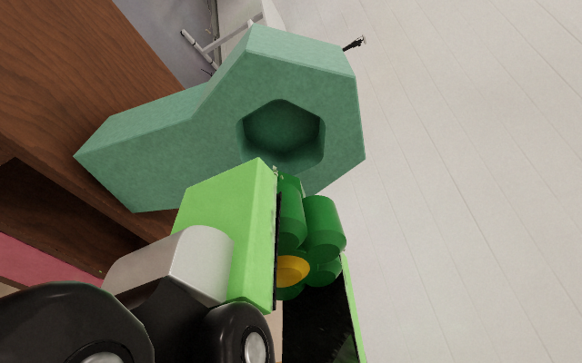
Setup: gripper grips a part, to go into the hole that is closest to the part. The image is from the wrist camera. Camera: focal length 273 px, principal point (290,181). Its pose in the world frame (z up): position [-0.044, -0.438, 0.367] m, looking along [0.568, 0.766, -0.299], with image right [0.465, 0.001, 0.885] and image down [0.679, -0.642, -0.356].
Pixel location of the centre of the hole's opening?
(281,143)

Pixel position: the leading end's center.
(276,193)

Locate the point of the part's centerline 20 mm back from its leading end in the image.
(280,236)

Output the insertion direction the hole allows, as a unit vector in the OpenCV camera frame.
[-0.03, -0.68, 0.73]

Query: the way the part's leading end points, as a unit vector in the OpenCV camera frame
[-0.10, -0.64, 0.76]

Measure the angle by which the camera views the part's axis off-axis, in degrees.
43°

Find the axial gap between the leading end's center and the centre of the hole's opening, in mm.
30.9 mm

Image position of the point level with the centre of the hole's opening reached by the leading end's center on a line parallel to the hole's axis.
(277,144)

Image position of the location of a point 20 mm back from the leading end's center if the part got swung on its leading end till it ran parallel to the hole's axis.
(275,238)

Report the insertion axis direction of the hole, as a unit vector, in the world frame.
[-0.05, 1.00, 0.00]

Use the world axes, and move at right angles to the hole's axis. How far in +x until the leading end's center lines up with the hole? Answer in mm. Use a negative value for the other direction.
0.4

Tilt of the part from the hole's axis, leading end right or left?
left

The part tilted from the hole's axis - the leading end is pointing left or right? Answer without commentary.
left

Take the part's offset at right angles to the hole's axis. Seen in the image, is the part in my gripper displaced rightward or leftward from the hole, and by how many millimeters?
Leftward, 1.8 mm

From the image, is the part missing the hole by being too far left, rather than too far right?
Yes

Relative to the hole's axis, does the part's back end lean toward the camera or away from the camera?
toward

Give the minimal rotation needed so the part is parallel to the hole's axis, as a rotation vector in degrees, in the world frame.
[5, 0, 0]

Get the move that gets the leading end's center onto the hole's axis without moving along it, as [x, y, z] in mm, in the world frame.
[0.4, 0.0, 1.9]

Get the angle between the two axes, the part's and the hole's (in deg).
5°
